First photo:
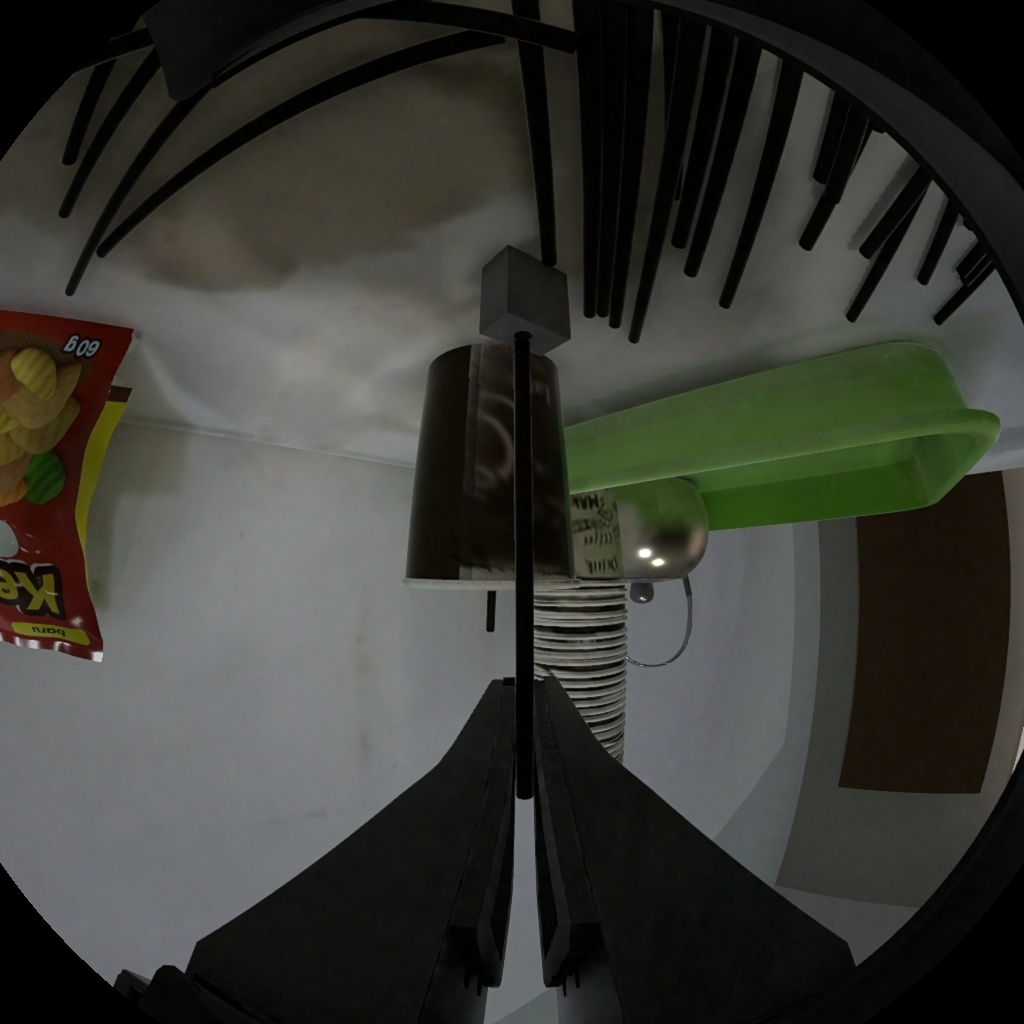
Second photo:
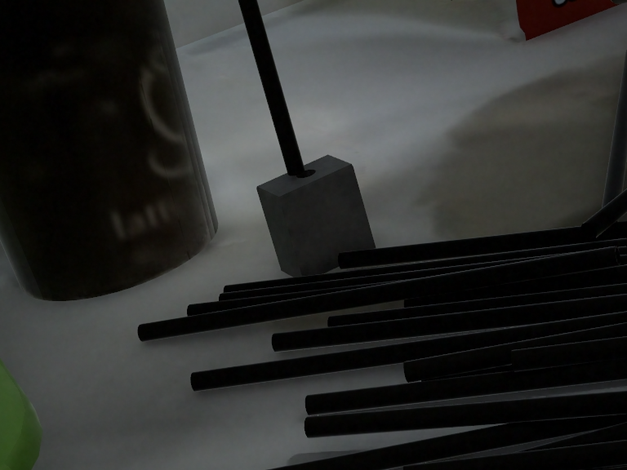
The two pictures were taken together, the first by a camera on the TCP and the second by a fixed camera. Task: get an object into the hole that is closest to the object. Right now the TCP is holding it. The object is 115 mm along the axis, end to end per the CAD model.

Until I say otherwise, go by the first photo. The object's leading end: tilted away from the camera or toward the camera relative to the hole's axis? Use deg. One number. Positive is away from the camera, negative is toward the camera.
+1

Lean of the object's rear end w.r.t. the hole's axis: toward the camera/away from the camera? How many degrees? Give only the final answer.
1° toward

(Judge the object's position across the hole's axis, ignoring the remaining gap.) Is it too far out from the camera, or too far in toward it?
Too far out from the camera, 2.6 mm.

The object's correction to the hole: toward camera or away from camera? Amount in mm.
Toward camera, 2.6 mm.

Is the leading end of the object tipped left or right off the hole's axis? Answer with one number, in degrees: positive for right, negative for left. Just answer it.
-1
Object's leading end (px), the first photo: x=521, y=342
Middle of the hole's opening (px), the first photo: x=522, y=335
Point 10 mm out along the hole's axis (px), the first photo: x=523, y=369
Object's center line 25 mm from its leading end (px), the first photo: x=522, y=430
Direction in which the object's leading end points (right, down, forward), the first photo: [-0.01, -0.99, 0.15]
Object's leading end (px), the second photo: x=296, y=172
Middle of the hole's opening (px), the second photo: x=305, y=173
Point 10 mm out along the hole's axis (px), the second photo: x=294, y=135
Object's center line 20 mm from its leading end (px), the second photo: x=274, y=95
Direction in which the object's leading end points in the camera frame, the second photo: [0.25, 0.89, 0.38]
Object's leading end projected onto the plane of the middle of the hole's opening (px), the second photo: x=297, y=174
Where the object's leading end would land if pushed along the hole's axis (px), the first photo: x=521, y=340
